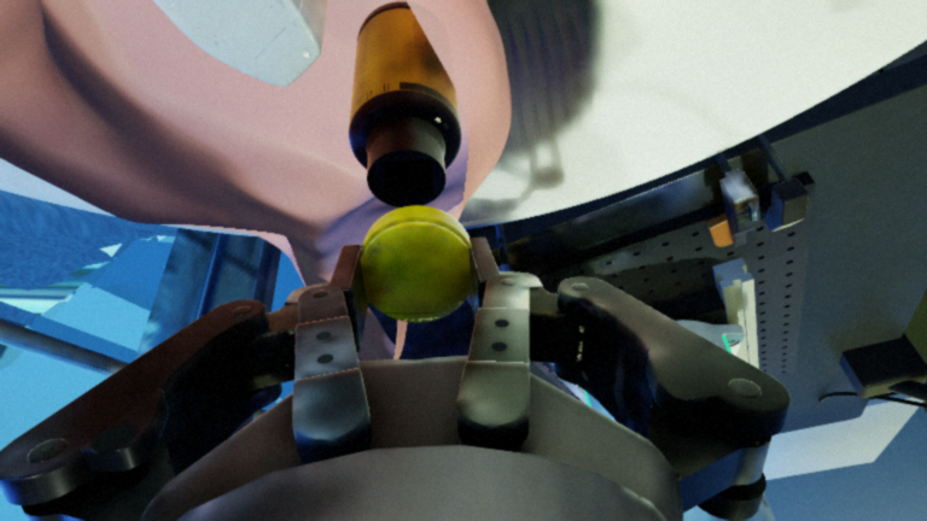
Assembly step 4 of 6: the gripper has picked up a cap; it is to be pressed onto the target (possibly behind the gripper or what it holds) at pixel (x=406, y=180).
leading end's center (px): x=417, y=256
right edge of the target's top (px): x=446, y=180
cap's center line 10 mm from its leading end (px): x=417, y=270
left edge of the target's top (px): x=366, y=181
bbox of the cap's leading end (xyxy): [361, 205, 472, 302]
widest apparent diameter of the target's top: 79 px
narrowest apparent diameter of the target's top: 58 px
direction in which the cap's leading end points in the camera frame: [-0.08, -0.49, 0.87]
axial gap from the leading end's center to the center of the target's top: 37 mm
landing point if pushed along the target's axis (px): x=415, y=185
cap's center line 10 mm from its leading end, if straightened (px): x=418, y=278
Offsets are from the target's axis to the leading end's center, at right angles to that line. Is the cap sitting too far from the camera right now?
Yes
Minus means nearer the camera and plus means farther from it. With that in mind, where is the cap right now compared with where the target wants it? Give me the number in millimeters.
+3 mm
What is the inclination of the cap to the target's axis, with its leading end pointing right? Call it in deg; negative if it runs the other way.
1
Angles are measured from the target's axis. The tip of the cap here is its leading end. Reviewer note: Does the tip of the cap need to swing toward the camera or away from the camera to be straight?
The tip needs to swing 23° toward the camera.
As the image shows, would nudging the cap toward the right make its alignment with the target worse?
Yes
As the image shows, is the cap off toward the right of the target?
Yes
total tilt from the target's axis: 23°
